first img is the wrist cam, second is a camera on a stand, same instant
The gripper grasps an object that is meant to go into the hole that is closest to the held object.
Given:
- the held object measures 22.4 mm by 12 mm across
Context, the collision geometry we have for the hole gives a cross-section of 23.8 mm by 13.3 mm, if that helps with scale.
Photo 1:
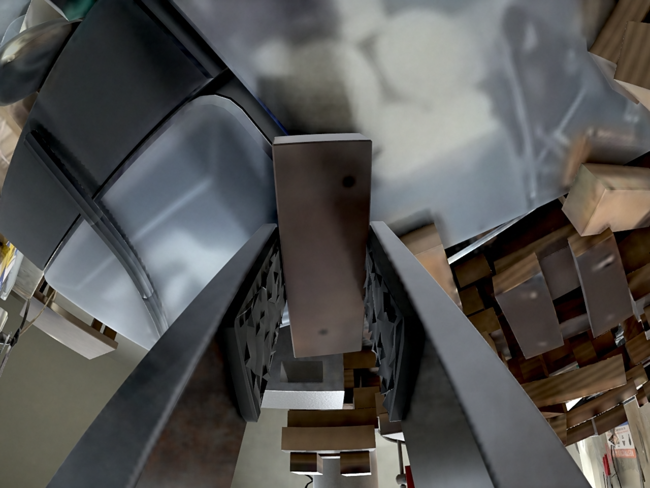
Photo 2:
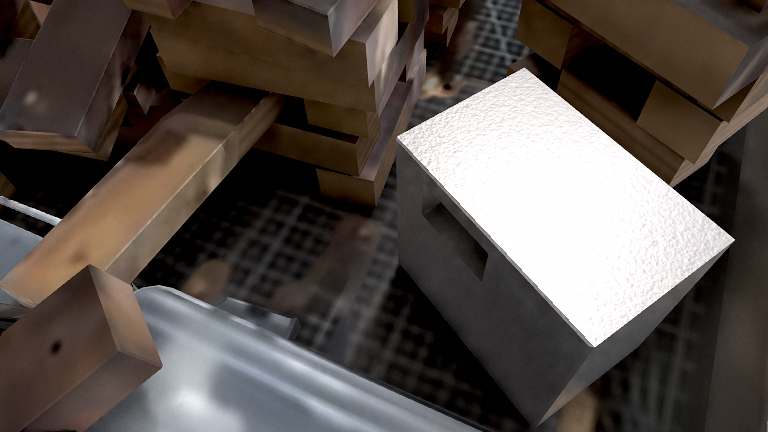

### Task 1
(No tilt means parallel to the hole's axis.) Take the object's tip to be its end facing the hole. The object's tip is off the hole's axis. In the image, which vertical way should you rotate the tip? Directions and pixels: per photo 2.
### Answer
Down
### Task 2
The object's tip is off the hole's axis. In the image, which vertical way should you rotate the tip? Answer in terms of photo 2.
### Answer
Down
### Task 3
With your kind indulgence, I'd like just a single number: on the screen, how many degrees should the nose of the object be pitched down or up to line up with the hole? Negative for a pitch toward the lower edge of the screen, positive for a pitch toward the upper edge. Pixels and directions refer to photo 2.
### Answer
-8°
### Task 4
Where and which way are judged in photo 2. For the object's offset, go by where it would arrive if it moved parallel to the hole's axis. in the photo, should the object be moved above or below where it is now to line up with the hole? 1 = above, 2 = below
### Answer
2
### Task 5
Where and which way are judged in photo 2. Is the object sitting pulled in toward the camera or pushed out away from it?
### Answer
Pulled in toward the camera, 6 mm.
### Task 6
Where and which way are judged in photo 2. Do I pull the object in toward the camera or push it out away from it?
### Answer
Push it out away from the camera, 6 mm.
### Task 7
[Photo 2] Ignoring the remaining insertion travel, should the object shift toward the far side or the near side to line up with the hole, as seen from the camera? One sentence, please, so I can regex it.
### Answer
It should shift toward the far side.
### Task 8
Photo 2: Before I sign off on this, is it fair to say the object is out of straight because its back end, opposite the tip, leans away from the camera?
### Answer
Yes
